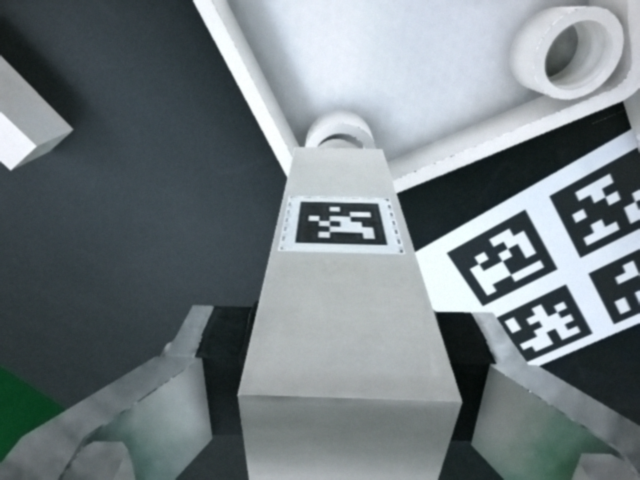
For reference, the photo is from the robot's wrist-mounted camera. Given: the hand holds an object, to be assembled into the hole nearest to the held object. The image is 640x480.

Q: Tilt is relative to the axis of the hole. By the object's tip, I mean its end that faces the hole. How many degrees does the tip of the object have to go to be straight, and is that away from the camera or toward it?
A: 2°, away from the camera

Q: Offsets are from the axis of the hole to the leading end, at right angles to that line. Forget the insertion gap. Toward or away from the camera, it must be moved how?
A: Away from the camera

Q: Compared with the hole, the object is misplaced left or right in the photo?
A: Left
